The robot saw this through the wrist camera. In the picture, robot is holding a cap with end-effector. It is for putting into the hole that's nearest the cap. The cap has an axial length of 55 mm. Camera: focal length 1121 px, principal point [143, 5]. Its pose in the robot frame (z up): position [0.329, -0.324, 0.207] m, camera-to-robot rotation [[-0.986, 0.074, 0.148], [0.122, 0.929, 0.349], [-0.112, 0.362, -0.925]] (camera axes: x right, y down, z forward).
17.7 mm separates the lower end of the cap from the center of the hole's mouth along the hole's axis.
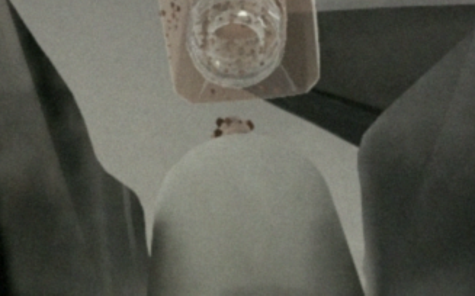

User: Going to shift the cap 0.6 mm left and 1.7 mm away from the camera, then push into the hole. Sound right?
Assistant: Not yet. That move goes the wrong way. Swing the cap's rear end 3° left and 11° away from the camera, pivoting on its leading end. Move the cap 0.6 mm left and 1.7 mm towards the camera. Then guide it straight in.

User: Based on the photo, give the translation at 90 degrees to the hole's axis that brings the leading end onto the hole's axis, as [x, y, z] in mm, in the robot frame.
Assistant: [0.3, -1.8, 0.0]

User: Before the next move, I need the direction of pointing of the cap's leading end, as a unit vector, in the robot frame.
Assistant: [0.09, 0.17, -0.98]

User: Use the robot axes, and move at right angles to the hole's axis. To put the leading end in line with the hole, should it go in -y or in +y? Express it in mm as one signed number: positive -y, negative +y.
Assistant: 1.8

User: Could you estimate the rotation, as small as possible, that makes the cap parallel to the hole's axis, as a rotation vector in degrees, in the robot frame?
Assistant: [-10, 5, 0]
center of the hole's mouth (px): [234, 48]
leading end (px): [232, 132]
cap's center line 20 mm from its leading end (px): [240, 200]
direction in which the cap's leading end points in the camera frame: [0.04, -0.19, 0.98]
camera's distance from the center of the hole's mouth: 13.3 cm
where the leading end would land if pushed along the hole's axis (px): [238, 62]
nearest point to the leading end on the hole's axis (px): [228, 116]
